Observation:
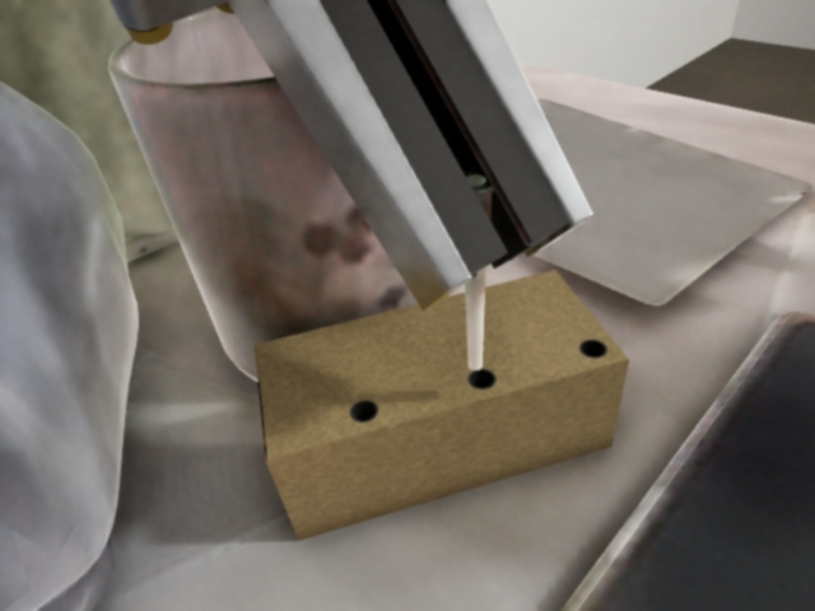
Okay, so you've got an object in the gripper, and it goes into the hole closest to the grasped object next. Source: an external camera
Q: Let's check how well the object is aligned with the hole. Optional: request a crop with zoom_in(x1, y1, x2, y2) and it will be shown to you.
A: zoom_in(330, 230, 550, 450)
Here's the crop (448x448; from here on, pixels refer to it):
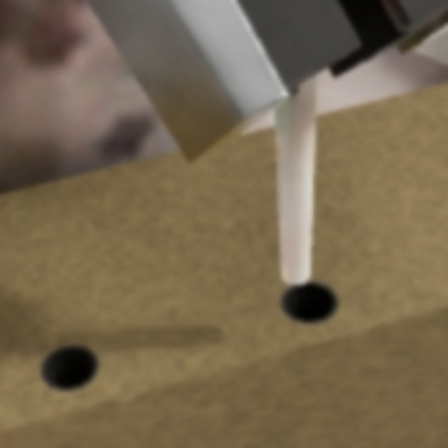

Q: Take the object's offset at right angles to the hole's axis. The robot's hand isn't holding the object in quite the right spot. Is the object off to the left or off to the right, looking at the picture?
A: It's off to the left.

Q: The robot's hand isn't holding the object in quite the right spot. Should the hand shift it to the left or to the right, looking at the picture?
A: It should shift it to the right.

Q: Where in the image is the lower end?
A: (295, 274)

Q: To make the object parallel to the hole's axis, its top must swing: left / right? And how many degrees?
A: 0 degrees

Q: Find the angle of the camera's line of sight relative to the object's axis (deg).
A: 42 degrees

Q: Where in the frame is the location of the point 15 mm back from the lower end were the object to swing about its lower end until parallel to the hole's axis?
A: (292, 174)

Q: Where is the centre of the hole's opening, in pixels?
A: (309, 302)

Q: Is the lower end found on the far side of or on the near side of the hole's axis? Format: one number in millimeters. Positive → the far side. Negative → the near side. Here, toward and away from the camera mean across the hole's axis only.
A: -4

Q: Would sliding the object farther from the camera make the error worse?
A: No

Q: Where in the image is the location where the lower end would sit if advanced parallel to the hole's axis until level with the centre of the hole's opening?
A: (297, 330)

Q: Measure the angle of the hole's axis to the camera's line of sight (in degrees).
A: 43 degrees

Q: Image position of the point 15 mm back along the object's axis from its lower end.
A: (293, 177)

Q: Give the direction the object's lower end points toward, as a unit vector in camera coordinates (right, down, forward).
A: [0.09, 0.74, 0.66]
